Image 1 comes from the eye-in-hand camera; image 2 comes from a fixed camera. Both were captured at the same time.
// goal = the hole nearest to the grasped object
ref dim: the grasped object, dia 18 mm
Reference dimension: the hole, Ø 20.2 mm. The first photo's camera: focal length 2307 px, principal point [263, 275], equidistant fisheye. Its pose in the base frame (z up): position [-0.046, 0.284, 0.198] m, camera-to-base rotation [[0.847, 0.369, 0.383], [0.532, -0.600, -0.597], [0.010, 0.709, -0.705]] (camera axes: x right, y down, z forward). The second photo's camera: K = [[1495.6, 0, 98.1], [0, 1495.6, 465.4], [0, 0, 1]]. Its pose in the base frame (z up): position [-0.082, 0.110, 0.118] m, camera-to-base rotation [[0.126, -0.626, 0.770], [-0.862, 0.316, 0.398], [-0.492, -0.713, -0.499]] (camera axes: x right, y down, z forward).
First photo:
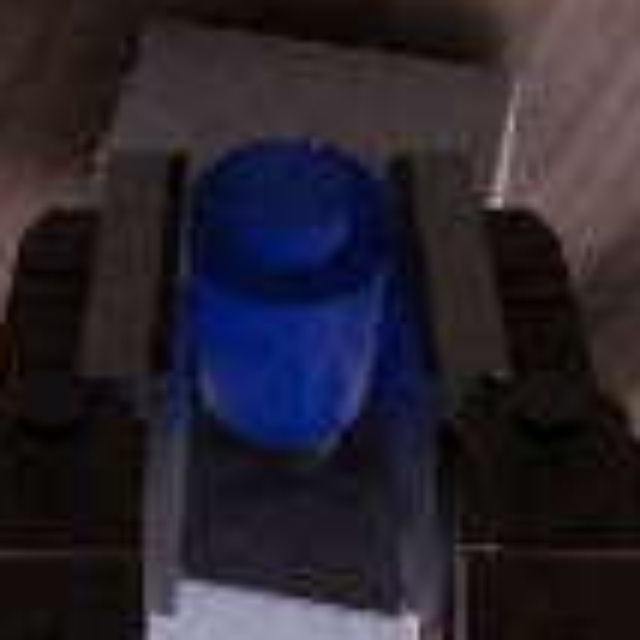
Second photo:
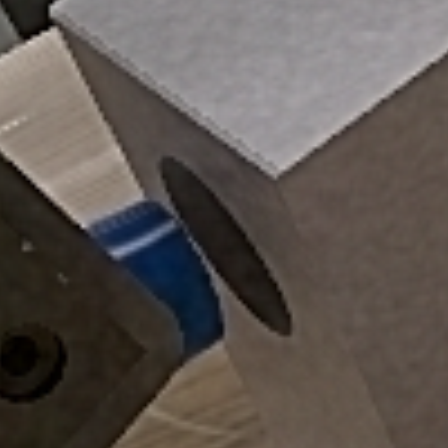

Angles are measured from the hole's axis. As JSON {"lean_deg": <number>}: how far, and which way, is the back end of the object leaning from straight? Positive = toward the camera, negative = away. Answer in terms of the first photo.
{"lean_deg": 9}

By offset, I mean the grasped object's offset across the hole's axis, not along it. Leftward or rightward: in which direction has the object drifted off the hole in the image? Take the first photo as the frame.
Rightward

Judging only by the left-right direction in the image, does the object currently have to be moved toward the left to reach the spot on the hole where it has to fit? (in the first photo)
Yes

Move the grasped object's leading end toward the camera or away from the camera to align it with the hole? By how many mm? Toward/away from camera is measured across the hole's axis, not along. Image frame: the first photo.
Toward, 2.0 mm

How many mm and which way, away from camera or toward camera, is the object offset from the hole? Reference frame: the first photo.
2.0 mm away from the camera.
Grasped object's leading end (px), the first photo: [285, 378]
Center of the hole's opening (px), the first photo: [229, 416]
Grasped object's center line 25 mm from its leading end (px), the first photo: [289, 209]
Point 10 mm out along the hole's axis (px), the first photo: [230, 341]
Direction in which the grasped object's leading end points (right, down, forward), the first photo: [-0.01, 0.59, 0.81]
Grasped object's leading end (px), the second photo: [184, 269]
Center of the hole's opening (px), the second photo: [224, 247]
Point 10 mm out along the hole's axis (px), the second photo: [136, 311]
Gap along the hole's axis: 3.2 mm
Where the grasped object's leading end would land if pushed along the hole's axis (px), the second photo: [211, 249]
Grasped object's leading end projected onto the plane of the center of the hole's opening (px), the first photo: [284, 401]

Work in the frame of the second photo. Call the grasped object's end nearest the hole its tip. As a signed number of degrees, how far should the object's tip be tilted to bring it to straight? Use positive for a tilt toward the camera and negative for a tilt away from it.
+4°
